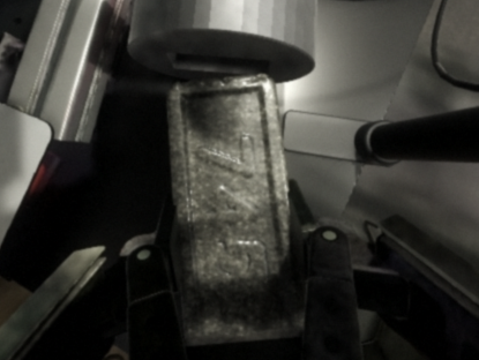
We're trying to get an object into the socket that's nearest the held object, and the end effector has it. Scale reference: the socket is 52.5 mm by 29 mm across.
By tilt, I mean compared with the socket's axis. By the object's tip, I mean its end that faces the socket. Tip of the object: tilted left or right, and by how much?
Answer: Left by 11.2°
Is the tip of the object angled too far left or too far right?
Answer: Too far left
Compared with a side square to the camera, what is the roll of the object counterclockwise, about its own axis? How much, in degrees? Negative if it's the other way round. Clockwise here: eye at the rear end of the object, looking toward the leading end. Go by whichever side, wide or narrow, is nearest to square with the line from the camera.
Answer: +1.0
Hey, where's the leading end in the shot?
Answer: x=219, y=81
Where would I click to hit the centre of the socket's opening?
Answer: x=220, y=65
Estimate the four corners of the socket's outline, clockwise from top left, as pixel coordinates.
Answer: x=163, y=52, x=276, y=60, x=268, y=76, x=174, y=68
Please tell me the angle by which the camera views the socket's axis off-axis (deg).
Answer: 74.3
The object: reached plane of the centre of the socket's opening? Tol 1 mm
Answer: no
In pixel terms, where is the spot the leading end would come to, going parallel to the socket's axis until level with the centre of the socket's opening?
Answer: x=221, y=64
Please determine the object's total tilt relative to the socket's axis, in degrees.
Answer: 11.2
